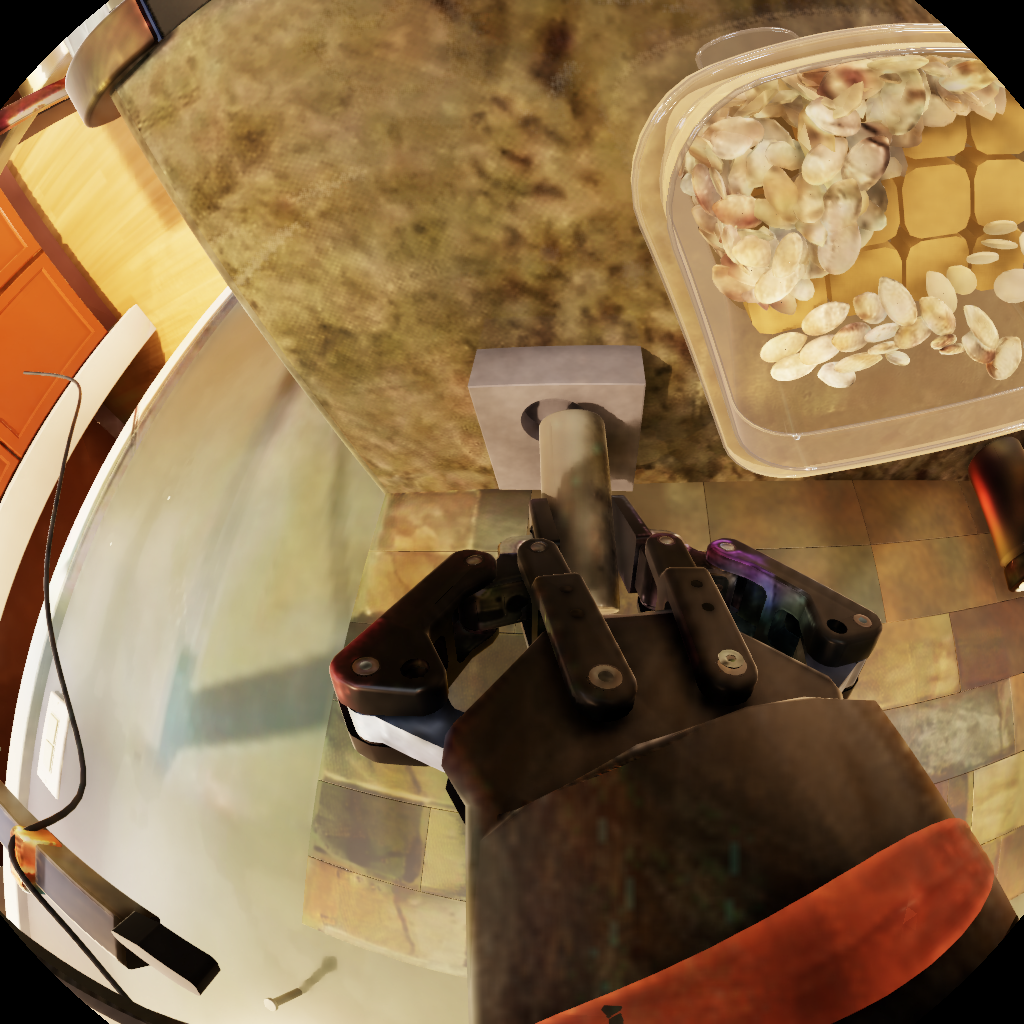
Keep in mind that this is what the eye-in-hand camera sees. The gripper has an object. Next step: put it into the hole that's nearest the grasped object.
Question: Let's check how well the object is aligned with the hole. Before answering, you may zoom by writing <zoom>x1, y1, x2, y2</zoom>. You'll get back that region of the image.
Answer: <zoom>470, 320, 740, 590</zoom>
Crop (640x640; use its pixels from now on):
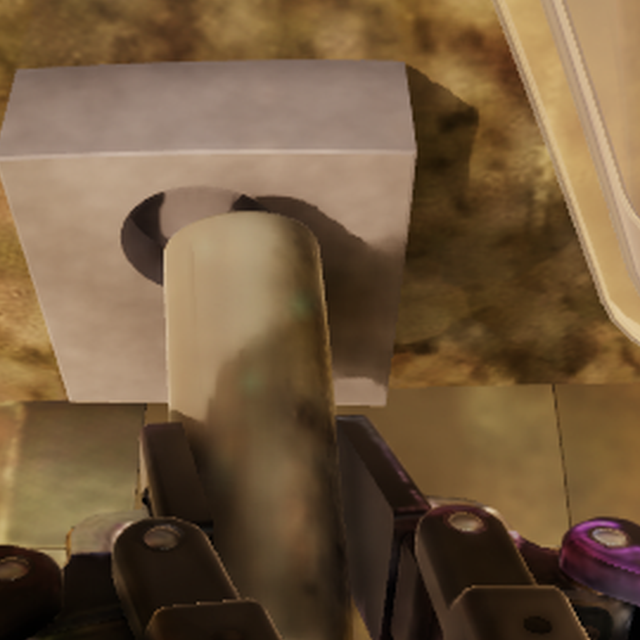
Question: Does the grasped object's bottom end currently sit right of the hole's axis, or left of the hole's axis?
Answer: right
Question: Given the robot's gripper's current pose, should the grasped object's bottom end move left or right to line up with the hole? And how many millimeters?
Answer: 6.8 mm left
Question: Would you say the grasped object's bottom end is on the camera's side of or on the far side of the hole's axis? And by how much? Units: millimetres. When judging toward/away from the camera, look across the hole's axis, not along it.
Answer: 3.7 mm to the camera's side
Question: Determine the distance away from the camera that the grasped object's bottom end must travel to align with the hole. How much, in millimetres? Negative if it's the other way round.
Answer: 3.7
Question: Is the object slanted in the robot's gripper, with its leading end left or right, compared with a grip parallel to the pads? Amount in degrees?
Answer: 1.9° right
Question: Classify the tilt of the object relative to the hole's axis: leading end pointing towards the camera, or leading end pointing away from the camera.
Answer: towards
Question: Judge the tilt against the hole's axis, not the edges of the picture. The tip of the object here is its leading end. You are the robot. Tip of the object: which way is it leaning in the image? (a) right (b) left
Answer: b
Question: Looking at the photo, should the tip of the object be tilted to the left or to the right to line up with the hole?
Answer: To the right.
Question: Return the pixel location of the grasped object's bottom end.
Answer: [240, 250]
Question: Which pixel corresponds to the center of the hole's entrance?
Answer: [203, 243]
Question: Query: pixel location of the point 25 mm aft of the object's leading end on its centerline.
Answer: [250, 378]
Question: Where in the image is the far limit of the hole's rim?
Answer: [201, 295]
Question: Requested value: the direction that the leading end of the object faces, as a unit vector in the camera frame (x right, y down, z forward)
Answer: [-0.01, -0.94, 0.34]
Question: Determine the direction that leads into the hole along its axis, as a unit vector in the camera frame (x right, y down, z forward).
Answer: [0.11, -0.86, 0.50]
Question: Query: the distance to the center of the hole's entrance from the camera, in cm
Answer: 19.6 cm
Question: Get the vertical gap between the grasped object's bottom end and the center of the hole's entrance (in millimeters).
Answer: 4.3
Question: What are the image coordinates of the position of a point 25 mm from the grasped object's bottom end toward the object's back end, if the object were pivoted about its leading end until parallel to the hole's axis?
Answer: [236, 365]
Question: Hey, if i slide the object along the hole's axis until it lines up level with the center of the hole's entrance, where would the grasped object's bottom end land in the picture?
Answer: [241, 232]
